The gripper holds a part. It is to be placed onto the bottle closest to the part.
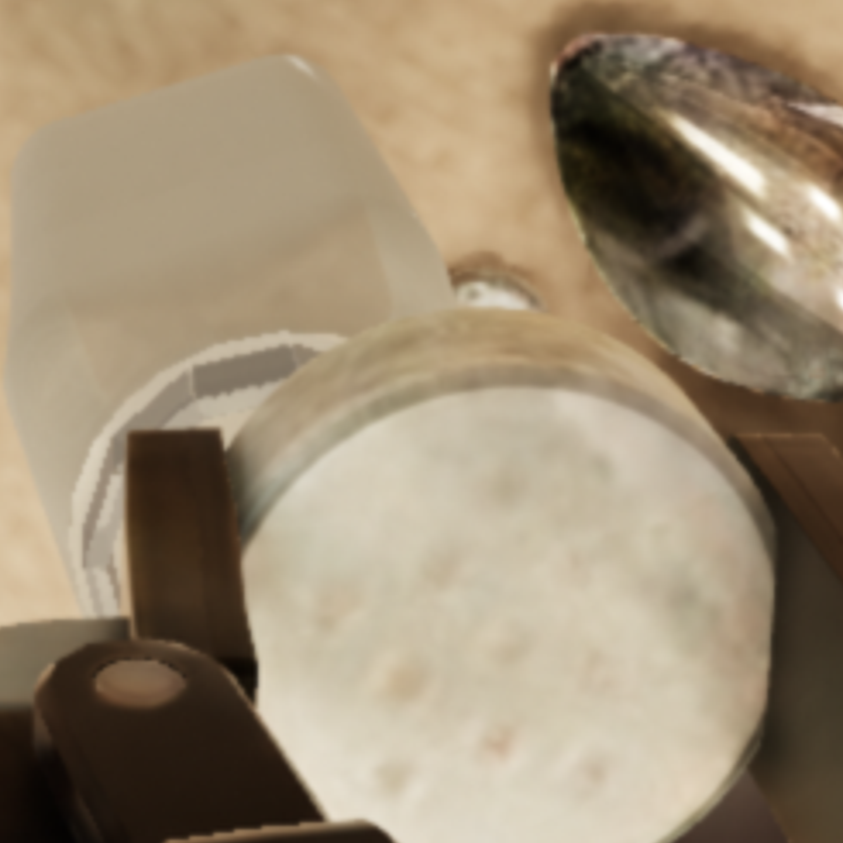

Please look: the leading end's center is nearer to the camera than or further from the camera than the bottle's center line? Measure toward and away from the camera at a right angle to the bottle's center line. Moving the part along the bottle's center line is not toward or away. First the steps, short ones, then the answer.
Leading end at x=461, y=560, bottle at x=290, y=572
Gap along the axis ≈ 23.2 mm
Pushed straight on, it lands at x=417, y=451
Its miss has a component of 80.2 px nearer to the camera
Scale that way ≈ 10.84 px/mm
Offset = 80.2 / 10.84 = 7.4 mm
Answer: nearer
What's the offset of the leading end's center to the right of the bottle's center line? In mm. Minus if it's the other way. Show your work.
Leading end at x=461, y=560, bottle at x=290, y=572
Gap along the axis ≈ 23.2 mm
Pushed straight on, it lands at x=417, y=451
Its miss has a component of 156.3 px to the right
Scale that way ≈ 11.78 px/mm
Offset = 156.3 / 11.78 = 13.3 mm
Answer: 13.3
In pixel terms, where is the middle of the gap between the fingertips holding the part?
x=457, y=556
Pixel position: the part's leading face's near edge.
x=388, y=311
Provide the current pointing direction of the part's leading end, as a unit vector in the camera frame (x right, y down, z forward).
[-0.01, -0.30, 0.95]
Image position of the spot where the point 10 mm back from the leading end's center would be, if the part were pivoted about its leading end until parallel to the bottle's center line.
x=483, y=617
